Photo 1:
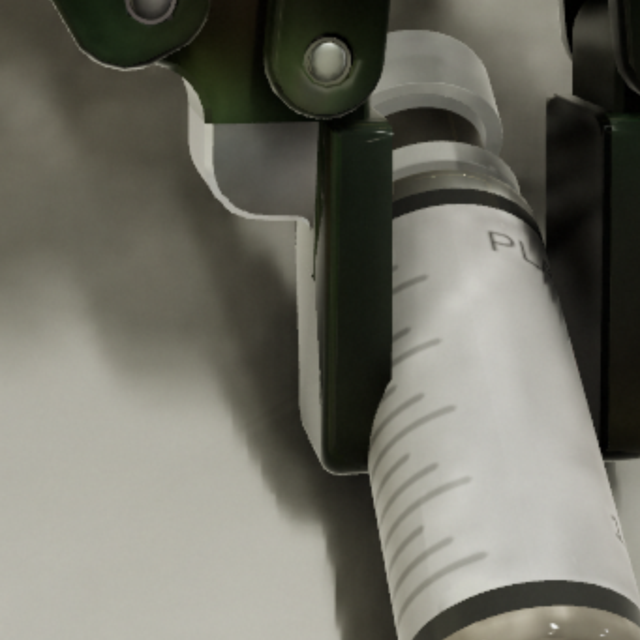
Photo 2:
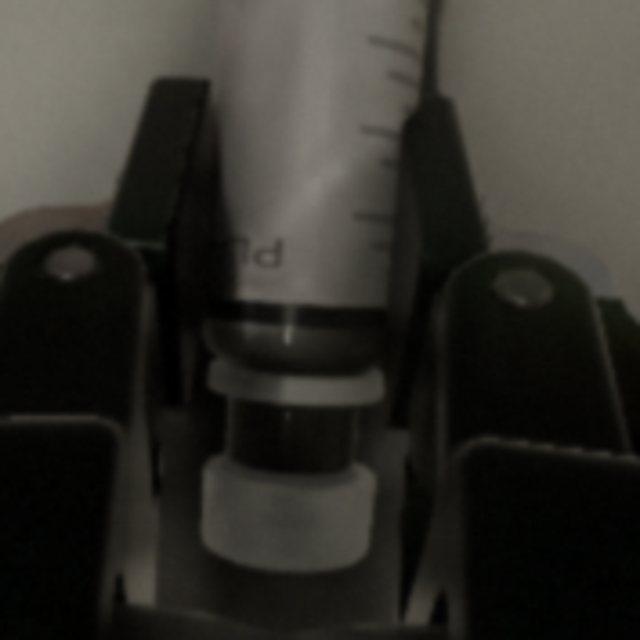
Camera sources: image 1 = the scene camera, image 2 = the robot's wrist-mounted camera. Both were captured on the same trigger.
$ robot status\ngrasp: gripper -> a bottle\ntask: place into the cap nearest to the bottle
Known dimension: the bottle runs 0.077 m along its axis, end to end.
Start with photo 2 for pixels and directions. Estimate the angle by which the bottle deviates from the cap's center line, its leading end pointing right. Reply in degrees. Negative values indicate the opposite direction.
0
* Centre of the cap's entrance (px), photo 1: [412, 148]
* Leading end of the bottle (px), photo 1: [415, 155]
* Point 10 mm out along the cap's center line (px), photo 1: [425, 207]
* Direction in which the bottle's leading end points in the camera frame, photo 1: [-0.09, -0.72, 0.69]
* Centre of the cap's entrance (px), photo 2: [289, 469]
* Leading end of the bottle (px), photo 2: [289, 460]
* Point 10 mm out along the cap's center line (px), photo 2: [295, 392]
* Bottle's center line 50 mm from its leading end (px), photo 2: [319, 48]
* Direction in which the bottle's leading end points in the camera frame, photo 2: [-0.06, 0.98, 0.17]
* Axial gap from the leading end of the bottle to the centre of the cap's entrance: 1.1 mm
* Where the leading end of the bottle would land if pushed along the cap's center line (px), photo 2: [288, 469]
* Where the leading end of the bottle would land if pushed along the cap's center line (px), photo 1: [413, 148]
